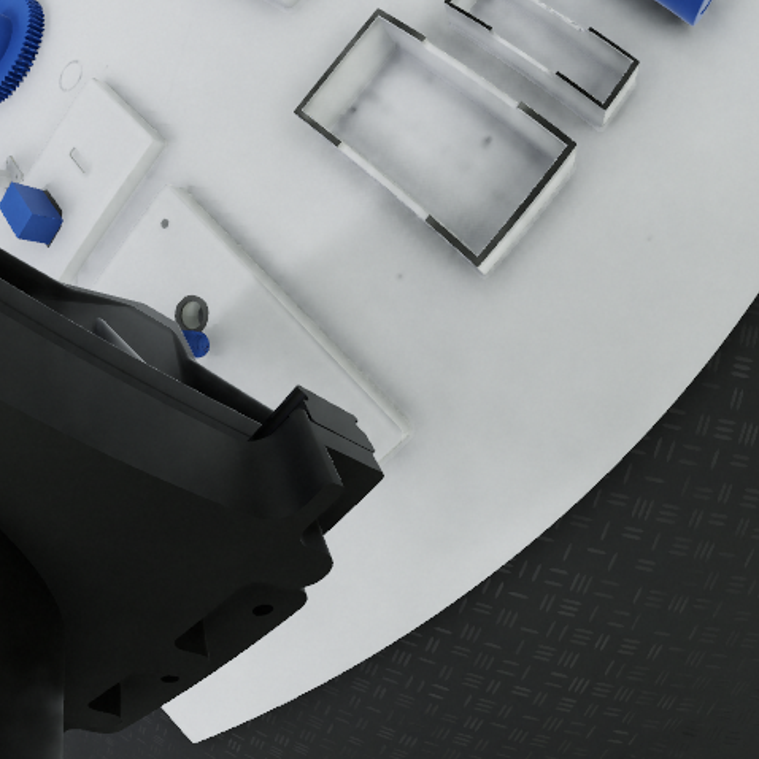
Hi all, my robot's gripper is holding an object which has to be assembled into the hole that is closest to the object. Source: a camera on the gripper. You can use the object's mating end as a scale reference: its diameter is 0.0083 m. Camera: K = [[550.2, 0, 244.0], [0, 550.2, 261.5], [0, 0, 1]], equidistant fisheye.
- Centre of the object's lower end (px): (198, 344)
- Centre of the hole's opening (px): (191, 315)
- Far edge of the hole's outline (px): (180, 315)
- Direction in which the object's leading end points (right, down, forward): [0.47, 0.15, 0.87]
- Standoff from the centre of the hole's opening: 3.1 mm
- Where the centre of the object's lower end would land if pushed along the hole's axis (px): (203, 344)

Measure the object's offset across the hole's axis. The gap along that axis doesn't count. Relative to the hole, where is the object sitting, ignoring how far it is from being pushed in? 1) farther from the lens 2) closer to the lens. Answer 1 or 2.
2

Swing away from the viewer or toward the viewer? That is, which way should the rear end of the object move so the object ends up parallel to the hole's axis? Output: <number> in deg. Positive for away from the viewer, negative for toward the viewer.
1

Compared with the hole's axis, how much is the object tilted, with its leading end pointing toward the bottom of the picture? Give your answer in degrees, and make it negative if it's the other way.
3
